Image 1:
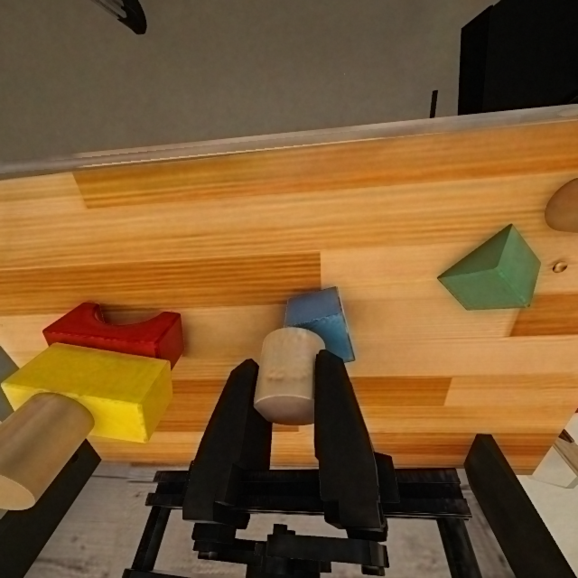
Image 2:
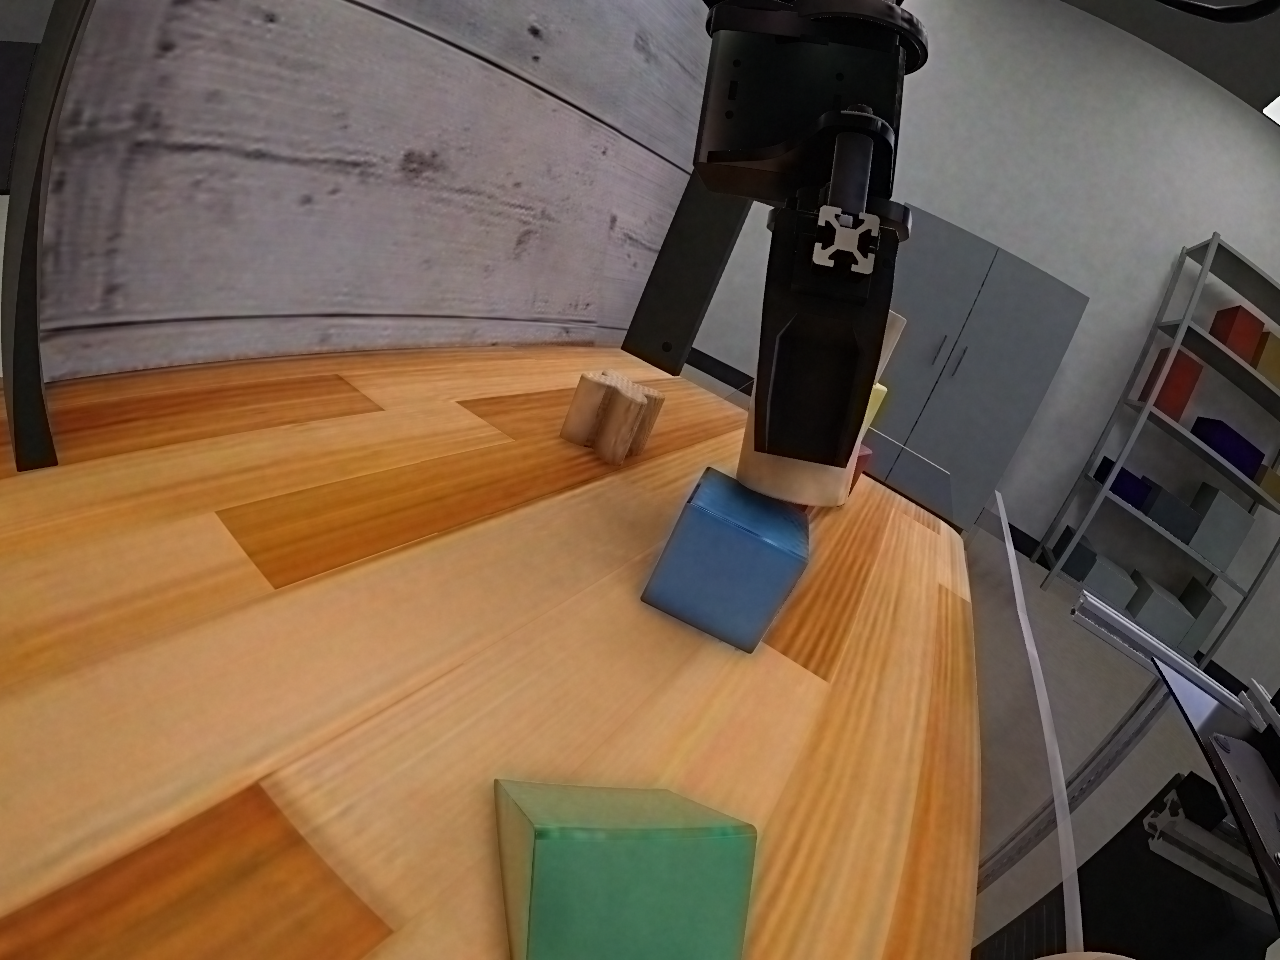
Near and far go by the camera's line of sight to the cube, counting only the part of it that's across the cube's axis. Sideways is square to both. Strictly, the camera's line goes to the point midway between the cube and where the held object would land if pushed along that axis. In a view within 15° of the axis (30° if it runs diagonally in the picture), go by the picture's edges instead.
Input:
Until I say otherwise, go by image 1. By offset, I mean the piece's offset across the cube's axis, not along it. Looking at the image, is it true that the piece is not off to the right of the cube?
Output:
Yes
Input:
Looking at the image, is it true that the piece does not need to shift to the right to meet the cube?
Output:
No
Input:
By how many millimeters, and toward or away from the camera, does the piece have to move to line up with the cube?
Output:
3.5 mm away from the camera.
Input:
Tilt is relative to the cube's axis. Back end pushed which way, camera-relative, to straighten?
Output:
Toward the camera.
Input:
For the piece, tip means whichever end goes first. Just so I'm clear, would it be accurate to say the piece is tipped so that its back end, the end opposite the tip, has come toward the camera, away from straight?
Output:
No
